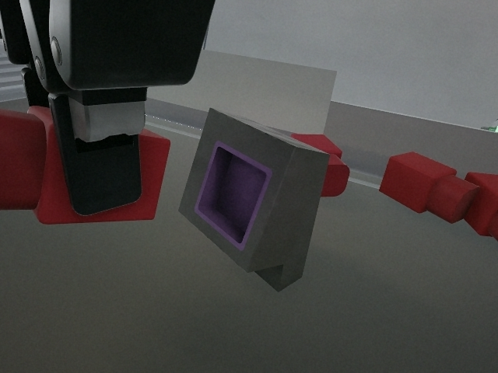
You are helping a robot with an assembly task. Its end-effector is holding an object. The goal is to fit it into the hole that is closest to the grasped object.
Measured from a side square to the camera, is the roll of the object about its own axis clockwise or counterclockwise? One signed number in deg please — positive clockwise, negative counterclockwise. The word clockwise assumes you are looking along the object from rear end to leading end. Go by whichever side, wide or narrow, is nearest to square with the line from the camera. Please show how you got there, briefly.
Across its leading end, its midline runs from [135, 205] to [151, 131]
Square to the camera, that would run from [140, 208] to [145, 130]
So it's rolled about 15° clockwise
So: 15
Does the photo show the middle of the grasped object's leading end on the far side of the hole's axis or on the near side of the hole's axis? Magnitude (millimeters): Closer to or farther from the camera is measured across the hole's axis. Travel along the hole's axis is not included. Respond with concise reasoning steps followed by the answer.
Leading end at [143, 169], hole at [228, 193]
Gap along the axis ≈ 32.7 mm
Pushed straight in, it lands at [205, 174]
Its miss has a component of 24.0 px to the far side
Scale that way ≈ 1.44 px/mm
Offset = 24.0 / 1.44 = 16.7 mm
So: far side, 16.7 mm
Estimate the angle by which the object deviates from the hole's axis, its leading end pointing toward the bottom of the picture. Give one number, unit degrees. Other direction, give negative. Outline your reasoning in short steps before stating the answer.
Leading end at [143, 169]
30 mm back along its center line: [60, 162]
If it were straight, that would be at [61, 162]
The difference has a component of 0.2 px toward the bottom of the picture
At about 2.97 px/mm, that's 0.2 / 2.97 = 0.1 mm
Its rear end leans asin(0.1 / 30) = 0° that way
So: 0
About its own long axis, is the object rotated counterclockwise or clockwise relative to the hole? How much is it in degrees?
counterclockwise, 5°
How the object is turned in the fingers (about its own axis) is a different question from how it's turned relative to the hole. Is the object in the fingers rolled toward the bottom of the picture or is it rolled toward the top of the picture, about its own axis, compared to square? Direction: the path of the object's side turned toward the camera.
up
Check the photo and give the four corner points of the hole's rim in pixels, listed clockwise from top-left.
[218, 145], [267, 173], [240, 245], [197, 209]
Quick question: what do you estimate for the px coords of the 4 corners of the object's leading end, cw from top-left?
[133, 122], [171, 140], [154, 221], [119, 192]
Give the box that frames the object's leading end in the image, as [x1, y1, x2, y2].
[119, 122, 171, 221]
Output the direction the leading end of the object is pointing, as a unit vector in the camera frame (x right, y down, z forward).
[0.69, 0.03, 0.73]
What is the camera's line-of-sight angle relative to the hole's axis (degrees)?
46°
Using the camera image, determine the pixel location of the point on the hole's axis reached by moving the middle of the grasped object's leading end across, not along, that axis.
[164, 191]
